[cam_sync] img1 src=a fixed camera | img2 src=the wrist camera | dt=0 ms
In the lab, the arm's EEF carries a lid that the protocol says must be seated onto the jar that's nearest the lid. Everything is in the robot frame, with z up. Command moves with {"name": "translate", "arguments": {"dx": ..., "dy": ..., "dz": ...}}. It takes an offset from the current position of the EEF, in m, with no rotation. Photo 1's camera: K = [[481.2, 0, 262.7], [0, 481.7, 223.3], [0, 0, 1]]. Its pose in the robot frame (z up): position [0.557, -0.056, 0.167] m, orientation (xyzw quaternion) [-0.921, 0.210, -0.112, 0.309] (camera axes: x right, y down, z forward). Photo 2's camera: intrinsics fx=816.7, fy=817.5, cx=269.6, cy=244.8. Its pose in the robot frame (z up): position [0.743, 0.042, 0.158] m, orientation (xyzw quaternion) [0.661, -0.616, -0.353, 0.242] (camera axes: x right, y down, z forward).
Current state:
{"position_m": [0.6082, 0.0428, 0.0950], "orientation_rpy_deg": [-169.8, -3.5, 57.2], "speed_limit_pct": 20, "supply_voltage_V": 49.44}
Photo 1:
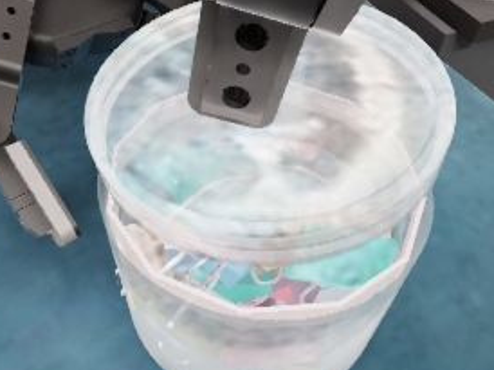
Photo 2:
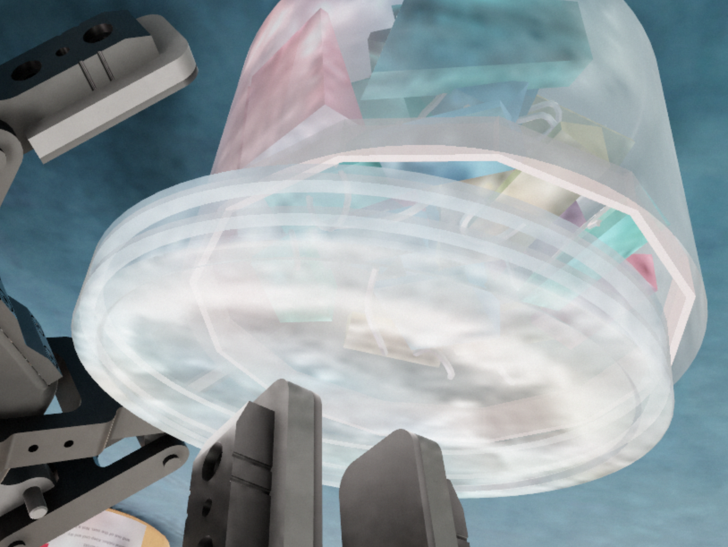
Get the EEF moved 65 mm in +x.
{"name": "translate", "arguments": {"dx": 0.0650, "dy": 0.0000, "dz": 0.0000}}
